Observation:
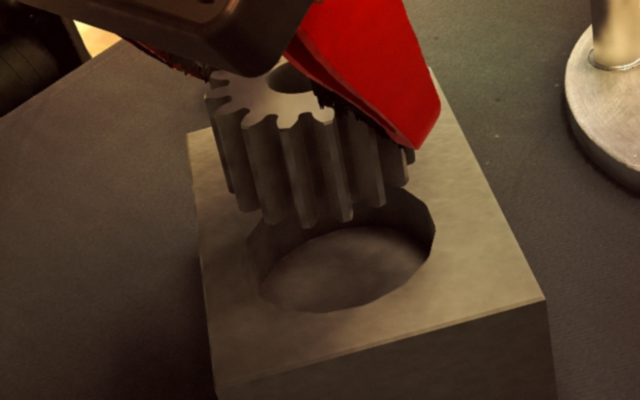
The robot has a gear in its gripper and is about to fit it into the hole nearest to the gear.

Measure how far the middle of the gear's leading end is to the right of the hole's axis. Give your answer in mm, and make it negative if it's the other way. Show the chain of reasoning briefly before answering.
Lower end at [321, 170], hole at [336, 242]
Gap along the axis ≈ 19.1 mm
Pushed straight in, it lands at [338, 233]
Its miss has a component of 3.9 px to the right
Scale that way ≈ 4.26 px/mm
Offset = 3.9 / 4.26 = 0.9 mm
So: 0.9
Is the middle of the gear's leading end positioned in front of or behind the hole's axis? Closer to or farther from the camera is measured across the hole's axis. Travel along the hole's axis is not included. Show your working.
Lower end at [321, 170], hole at [336, 242]
Gap along the axis ≈ 19.1 mm
Pushed straight in, it lands at [338, 233]
Its miss has a component of 7.7 px away from the viewer
Scale that way ≈ 2.7 px/mm
Offset = 7.7 / 2.7 = 2.9 mm
So: behind
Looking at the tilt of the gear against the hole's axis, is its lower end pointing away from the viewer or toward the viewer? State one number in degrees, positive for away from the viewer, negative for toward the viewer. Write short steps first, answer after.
Lower end at [321, 170]
20 mm back along its center line: [306, 94]
If it were straight, that would be at [301, 96]
The difference has a component of 0.8 px away from the viewer
At about 2.45 px/mm, that's 0.8 / 2.45 = 0.3 mm
Its upper end leans asin(0.3 / 20) = 1° that way, so its lower end points toward the viewer
So: -1
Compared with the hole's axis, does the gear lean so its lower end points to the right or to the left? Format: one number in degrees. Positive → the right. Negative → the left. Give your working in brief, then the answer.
Lower end at [321, 170]
20 mm back along its center line: [306, 94]
If it were straight, that would be at [301, 96]
The difference has a component of 4.8 px to the right
At about 4.67 px/mm, that's 4.8 / 4.67 = 1.0 mm
Its upper end leans asin(1.0 / 20) = 3° that way, so its lower end points to the left
So: -3
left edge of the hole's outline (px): [240, 268]
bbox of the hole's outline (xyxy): [242, 180, 435, 312]
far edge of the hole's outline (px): [321, 185]
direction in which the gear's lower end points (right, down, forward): [0.16, 0.79, 0.59]
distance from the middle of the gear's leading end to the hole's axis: 3.0 mm
